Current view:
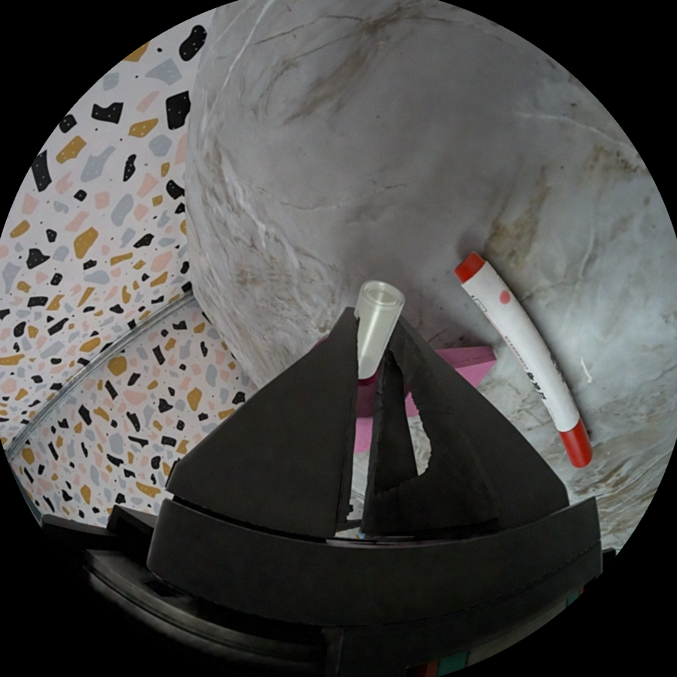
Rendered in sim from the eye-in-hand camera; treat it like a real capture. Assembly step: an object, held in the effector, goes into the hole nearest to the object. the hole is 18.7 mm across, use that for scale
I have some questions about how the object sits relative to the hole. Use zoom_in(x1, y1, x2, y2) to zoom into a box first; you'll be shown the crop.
zoom_in(290, 290, 430, 430)
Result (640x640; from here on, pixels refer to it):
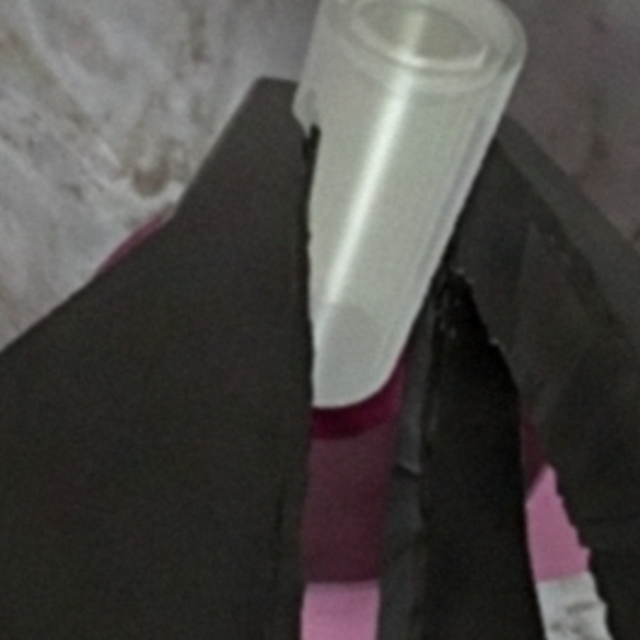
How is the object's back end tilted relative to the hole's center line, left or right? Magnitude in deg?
7 degrees right
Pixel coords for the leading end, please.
(315, 339)
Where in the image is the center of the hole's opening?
(316, 355)
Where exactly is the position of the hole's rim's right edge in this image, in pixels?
(416, 369)
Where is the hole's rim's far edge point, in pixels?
(327, 279)
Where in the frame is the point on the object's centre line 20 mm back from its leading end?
(369, 182)
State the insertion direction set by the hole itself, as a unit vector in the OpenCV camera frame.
[-0.02, 0.68, 0.73]
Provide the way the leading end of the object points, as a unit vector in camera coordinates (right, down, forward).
[-0.15, 0.69, 0.71]
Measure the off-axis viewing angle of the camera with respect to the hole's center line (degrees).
37
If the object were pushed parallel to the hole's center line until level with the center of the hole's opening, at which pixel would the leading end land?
(313, 354)
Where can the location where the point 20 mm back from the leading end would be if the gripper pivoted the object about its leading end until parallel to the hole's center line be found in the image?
(337, 183)
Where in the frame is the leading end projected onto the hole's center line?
(319, 340)
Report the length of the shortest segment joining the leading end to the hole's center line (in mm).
0.4
